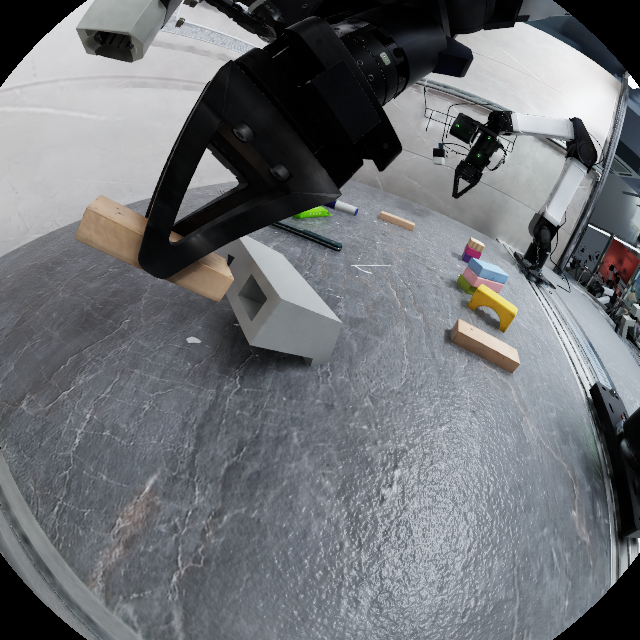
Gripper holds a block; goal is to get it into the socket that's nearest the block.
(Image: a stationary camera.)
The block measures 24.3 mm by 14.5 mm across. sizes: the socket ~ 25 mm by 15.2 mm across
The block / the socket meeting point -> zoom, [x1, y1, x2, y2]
[90, 140, 350, 400]
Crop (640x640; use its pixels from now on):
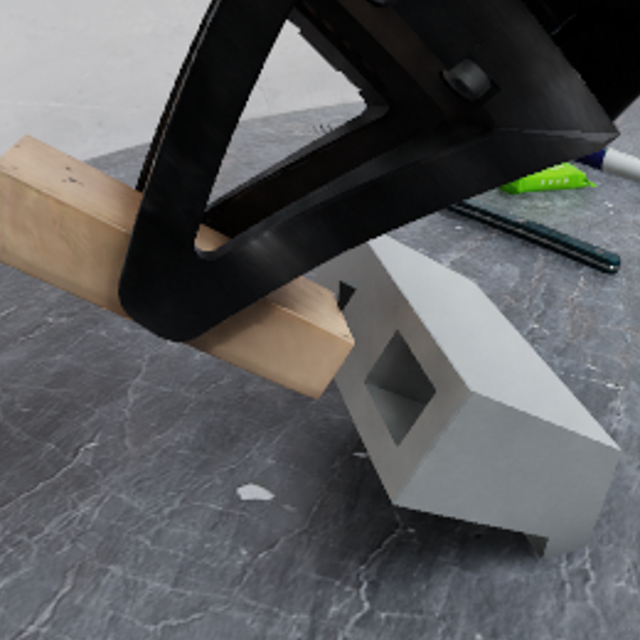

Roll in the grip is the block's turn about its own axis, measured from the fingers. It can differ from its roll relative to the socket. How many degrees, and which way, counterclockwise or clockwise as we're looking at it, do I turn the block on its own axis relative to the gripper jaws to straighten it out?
7.8 degrees counterclockwise

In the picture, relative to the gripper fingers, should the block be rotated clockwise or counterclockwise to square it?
It should be rotated counterclockwise.

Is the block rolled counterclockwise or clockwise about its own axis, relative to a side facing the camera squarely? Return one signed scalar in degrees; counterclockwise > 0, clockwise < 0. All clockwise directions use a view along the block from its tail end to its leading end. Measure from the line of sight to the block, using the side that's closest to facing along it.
-20.0

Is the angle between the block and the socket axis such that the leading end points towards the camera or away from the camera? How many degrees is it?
Towards, 2.2°

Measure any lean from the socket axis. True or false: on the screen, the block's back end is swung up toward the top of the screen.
True

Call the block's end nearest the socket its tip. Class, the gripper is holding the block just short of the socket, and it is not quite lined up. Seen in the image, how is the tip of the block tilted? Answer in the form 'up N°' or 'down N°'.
down 4.0°

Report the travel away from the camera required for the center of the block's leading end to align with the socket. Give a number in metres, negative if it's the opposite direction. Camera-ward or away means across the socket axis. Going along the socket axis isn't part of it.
-0.0050

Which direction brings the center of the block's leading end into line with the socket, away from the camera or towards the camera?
Towards

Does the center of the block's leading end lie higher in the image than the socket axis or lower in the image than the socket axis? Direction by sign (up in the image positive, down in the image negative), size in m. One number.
0.0029

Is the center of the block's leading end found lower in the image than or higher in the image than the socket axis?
Higher

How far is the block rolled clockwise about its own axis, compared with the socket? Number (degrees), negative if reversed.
-1.4

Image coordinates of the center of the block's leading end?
(325, 343)

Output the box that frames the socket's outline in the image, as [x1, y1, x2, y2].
[363, 328, 437, 448]

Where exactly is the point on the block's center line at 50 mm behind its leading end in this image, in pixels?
(108, 239)

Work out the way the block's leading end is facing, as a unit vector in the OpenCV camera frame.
[0.62, 0.31, 0.72]

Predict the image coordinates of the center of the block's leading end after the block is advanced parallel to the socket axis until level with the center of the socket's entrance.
(390, 368)
